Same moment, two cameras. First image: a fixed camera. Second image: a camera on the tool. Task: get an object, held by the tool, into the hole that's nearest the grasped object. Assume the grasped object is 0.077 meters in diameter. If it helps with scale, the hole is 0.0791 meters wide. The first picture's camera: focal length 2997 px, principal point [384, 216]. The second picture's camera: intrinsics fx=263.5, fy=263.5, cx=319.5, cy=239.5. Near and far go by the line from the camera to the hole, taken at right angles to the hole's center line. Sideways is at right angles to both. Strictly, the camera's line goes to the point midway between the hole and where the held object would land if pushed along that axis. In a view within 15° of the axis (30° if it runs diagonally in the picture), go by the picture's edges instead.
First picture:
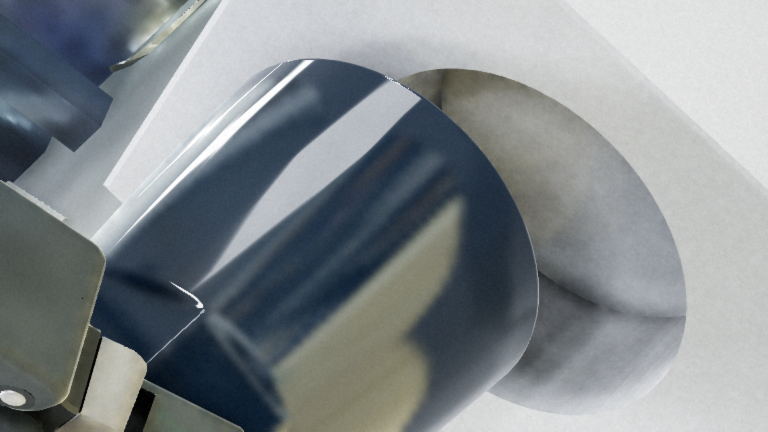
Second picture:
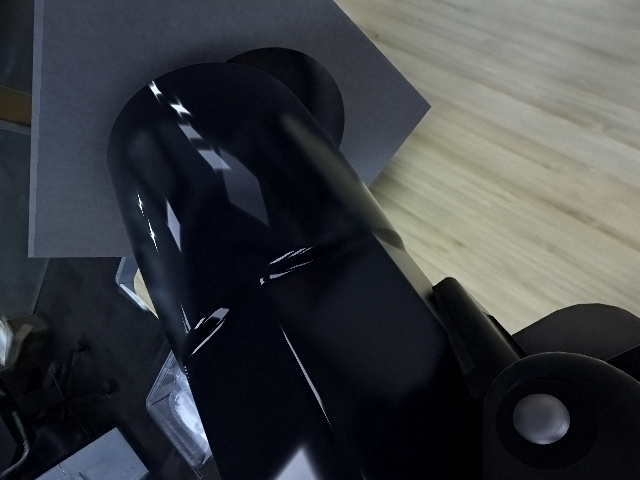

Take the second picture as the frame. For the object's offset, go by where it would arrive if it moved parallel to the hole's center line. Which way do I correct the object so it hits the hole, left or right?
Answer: right
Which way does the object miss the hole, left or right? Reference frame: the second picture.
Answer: left
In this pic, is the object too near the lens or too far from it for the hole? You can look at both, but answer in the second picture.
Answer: Too near
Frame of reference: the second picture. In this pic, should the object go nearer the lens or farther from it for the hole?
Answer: Farther
